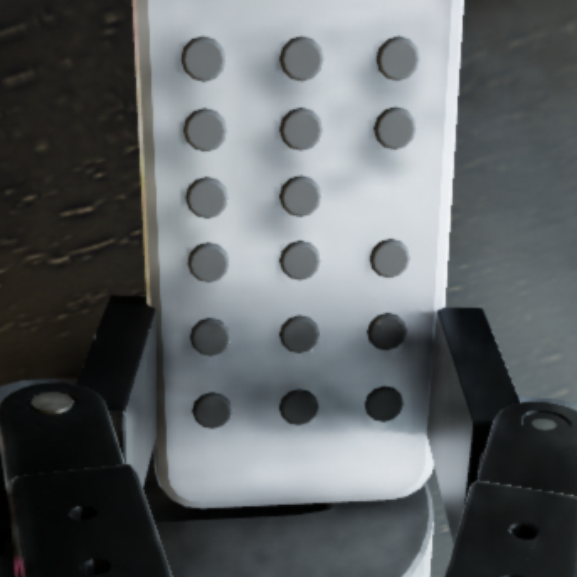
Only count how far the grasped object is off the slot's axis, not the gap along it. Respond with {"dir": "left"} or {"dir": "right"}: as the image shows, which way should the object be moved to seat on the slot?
{"dir": "left"}

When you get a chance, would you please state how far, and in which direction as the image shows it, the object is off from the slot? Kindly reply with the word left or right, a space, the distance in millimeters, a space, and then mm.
right 16 mm

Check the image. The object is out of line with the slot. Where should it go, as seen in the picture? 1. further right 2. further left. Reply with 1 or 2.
2

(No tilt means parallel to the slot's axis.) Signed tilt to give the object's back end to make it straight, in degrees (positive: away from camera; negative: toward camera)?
-4°

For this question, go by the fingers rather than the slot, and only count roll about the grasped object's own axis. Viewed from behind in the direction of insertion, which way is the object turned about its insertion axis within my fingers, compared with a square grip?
Anticlockwise

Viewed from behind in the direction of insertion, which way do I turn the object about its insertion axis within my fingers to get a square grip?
Clockwise
